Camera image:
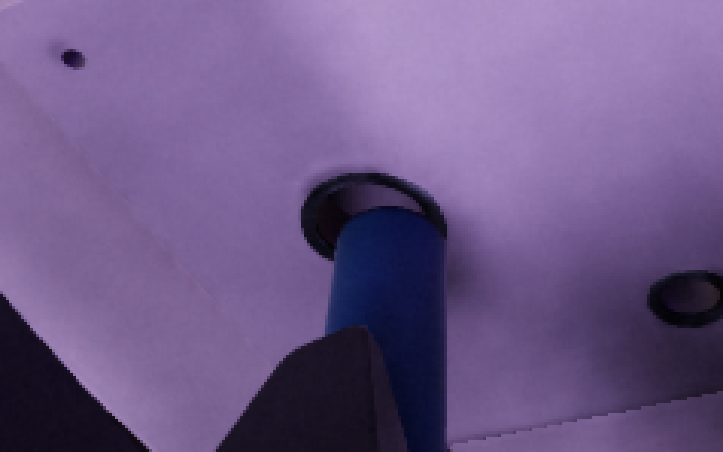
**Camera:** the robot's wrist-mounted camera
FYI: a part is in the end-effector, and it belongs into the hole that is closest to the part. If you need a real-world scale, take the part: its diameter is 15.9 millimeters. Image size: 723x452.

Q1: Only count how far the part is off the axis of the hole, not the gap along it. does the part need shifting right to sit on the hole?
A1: no
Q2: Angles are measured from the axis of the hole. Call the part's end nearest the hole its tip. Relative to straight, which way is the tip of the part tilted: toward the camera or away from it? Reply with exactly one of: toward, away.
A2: away
